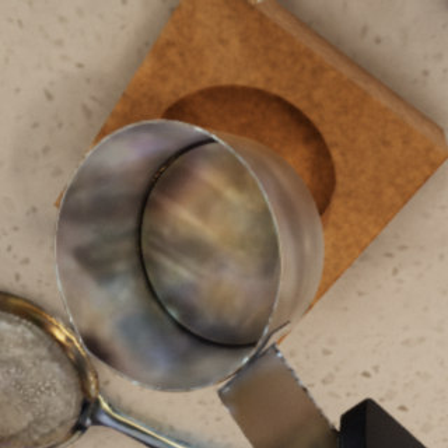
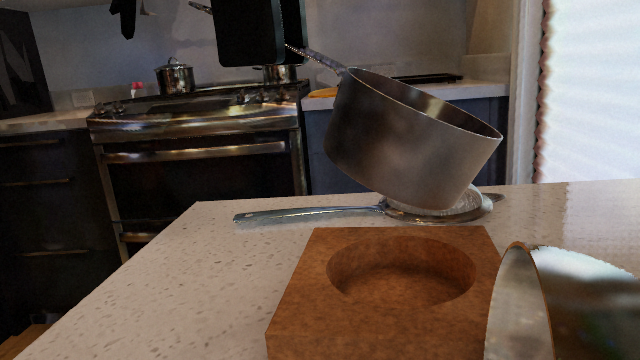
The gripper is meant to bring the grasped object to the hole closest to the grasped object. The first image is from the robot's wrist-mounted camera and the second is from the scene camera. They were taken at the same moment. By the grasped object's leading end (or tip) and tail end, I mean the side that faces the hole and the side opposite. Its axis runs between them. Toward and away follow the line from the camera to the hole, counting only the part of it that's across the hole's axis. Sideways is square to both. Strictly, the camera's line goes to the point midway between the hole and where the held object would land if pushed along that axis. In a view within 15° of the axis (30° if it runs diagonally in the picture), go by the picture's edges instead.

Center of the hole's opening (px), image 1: (236, 184)
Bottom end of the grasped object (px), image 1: (226, 244)
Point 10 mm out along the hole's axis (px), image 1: (230, 198)
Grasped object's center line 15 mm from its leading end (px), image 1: (191, 251)
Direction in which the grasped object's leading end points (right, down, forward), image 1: [0.43, -0.12, 0.89]
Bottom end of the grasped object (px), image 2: (387, 171)
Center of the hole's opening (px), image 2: (398, 265)
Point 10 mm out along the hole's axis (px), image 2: (397, 242)
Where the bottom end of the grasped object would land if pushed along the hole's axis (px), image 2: (391, 269)
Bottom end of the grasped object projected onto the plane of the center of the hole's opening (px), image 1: (249, 181)

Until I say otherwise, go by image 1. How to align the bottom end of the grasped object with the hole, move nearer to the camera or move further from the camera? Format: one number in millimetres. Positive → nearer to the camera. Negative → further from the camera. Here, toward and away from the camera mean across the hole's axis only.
-2

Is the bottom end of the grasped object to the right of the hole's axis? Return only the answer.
Yes

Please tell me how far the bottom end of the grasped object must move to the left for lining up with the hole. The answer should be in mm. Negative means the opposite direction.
+3

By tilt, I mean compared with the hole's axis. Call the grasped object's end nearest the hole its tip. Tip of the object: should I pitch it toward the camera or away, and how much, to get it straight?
Toward, 11°

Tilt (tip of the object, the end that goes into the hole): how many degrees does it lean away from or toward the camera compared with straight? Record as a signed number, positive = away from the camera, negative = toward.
11°
